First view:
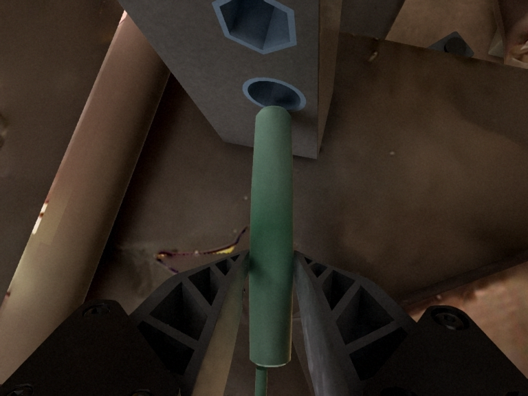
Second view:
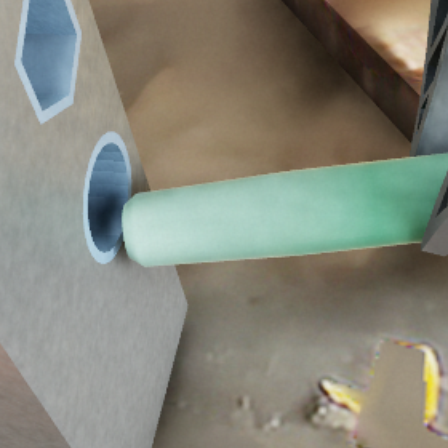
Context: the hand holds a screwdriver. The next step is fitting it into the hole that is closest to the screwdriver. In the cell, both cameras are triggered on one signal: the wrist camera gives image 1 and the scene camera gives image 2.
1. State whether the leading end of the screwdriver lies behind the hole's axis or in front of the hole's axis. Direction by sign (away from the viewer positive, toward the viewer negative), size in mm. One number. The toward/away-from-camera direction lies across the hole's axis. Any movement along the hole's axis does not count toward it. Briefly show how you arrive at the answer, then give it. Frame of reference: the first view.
The first view: leading end at (273, 109), hole at (274, 96)
The second view: leading end at (123, 231), hole at (109, 197)
Let g be the gap along the axis, d the offset away from the first view's camera, and s the offset to the right in the first view
s ≈ 1.1 mm
In the first view it looks 4.7 mm out along the axis: 0.89 g + 0.45 d = 4.7
In the second view it looks 6.2 mm across the axis (down is positive): 0.79 d - 0.61 s = 6.2
Solving: g = 0.9 mm, d = 8.7 mm
=> 8.7
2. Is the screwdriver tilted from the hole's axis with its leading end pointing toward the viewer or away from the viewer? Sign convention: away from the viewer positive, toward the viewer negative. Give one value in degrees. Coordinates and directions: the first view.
2
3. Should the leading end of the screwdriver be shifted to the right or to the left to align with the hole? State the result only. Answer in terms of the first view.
left
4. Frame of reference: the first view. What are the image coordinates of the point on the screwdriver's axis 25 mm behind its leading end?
(272, 170)
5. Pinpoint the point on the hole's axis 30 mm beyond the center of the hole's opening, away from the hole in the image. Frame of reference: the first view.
(253, 173)
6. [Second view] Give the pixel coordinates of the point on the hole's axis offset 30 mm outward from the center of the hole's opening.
(270, 208)
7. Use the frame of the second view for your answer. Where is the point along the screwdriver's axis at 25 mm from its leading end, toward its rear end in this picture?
(254, 218)
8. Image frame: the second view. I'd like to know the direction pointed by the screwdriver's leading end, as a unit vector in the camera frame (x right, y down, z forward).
[-0.99, 0.10, 0.05]
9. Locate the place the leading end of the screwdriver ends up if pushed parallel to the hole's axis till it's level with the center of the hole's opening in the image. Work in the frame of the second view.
(118, 231)
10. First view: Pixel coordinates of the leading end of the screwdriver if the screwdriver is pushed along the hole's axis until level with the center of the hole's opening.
(274, 107)
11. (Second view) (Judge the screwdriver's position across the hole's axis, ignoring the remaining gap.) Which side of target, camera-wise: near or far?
Far.
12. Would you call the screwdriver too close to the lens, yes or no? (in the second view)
No
